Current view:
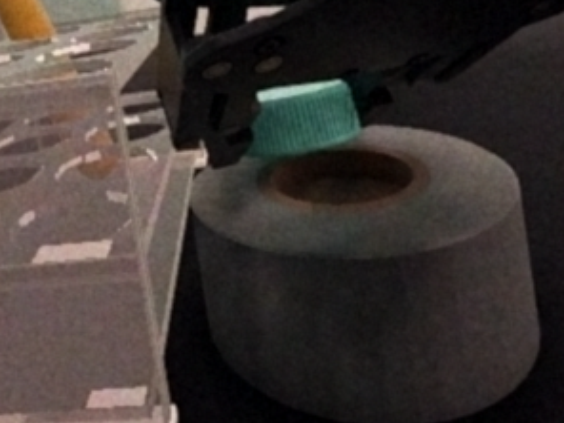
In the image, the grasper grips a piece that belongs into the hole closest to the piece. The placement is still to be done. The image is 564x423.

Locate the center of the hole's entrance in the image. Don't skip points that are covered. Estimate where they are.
(339, 173)
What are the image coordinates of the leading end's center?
(297, 141)
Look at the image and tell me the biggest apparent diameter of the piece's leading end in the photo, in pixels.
127 px
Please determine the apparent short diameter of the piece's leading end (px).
22 px
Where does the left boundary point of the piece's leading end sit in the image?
(236, 151)
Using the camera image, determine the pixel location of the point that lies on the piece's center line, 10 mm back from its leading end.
(288, 104)
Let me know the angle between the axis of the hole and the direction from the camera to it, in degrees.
68°
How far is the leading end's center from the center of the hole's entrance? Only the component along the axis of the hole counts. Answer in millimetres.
5.9 mm
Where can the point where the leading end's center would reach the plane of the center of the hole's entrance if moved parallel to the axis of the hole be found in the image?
(300, 162)
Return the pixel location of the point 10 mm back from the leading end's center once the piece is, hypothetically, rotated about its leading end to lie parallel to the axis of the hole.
(292, 105)
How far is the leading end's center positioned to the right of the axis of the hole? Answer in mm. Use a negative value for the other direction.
-9.5
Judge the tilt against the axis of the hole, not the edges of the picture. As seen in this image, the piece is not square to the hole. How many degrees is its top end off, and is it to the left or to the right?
5 degrees, to the left
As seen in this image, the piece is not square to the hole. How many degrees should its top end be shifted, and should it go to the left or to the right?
5 degrees, to the right
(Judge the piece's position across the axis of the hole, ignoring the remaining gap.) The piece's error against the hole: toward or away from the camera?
Away
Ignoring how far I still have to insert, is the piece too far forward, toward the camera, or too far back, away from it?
It's too far back.
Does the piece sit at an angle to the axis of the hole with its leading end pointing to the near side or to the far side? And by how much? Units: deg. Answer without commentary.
Near side, 9°
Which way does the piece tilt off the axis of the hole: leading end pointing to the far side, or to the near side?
Near side
